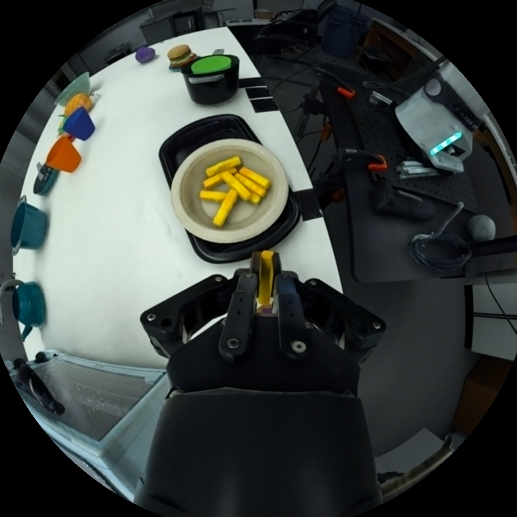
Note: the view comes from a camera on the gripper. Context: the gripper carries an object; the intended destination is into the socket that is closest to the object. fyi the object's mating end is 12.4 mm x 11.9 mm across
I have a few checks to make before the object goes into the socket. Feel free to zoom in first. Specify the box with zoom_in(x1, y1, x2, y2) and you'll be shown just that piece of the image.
zoom_in(210, 250, 310, 350)
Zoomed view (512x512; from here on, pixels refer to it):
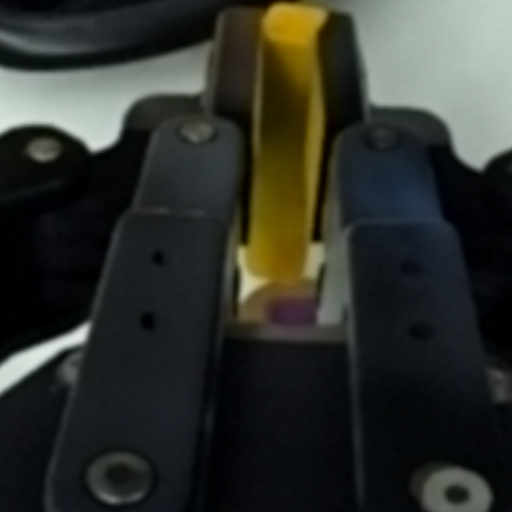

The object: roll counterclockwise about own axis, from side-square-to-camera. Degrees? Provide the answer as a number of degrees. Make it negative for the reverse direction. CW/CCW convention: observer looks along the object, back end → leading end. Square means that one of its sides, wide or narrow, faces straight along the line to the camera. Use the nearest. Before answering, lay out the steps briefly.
Across its leading end, its midline runs from (249,261) to (304,273)
Square to the camera, that would run from (248,264) to (305,269)
So it's rolled about 11° clockwise
So: -11

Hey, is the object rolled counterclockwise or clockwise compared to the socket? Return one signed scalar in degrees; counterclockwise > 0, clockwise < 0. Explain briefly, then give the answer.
Across its leading end, its midline runs from (249,261) to (304,273)
Matched to the socket, that would run from (248,266) to (305,267)
So it's rolled about 16° clockwise
So: -16

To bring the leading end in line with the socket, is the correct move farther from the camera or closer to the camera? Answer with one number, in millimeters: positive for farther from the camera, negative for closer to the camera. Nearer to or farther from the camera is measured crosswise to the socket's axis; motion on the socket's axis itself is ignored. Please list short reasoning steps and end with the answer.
Leading end at (277,267), socket at (306,324)
Gap along the axis ≈ 19.2 mm
Pushed straight in, it lands at (269,336)
Its miss has a component of 16.6 px closer to the camera
Scale that way ≈ 3.42 px/mm
Offset = 16.6 / 3.42 = 4.9 mm
So: 4.9

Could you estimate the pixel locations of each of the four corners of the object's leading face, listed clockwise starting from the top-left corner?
(256,244), (310,255), (298,291), (241,279)

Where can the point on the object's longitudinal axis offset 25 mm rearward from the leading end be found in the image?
(286,160)

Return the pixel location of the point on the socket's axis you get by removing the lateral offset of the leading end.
(315,255)
